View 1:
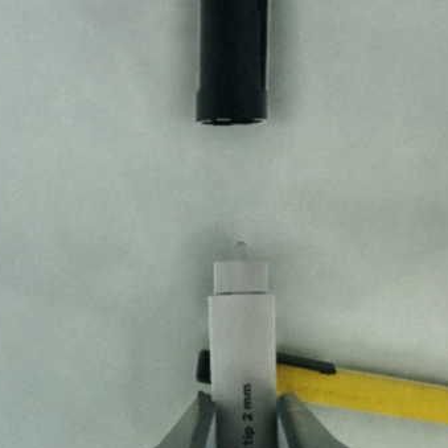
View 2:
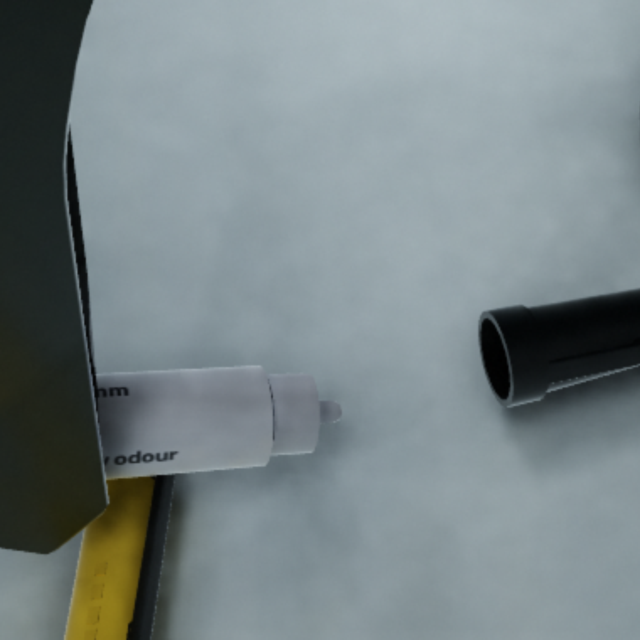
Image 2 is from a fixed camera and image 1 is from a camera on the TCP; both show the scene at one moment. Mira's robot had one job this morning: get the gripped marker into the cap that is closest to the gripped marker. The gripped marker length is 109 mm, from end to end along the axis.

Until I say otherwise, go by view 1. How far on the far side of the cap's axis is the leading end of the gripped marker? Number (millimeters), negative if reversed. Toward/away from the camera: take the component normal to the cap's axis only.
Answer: +2.2
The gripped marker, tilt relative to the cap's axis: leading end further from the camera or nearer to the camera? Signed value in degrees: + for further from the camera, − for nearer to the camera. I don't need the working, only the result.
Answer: +14
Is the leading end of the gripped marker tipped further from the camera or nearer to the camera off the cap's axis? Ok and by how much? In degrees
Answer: 14° further
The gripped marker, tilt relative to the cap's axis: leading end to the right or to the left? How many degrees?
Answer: 1° left
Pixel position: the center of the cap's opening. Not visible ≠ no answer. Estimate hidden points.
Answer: (231, 122)
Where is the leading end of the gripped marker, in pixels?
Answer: (240, 241)
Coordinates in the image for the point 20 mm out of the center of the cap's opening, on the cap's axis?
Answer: (233, 212)
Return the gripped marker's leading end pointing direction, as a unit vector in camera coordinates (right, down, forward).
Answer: [-0.03, -1.00, 0.01]
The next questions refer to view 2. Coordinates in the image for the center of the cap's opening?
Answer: (495, 359)
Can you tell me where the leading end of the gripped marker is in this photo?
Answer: (341, 411)
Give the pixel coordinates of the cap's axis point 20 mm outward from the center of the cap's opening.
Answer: (379, 385)
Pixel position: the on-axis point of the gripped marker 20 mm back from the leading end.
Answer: (217, 419)
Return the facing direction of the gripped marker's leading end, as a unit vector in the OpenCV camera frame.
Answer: [0.92, -0.02, 0.40]
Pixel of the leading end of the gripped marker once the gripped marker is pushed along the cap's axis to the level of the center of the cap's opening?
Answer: (497, 374)
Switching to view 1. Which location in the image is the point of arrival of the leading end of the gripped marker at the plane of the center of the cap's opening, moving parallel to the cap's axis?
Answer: (238, 122)
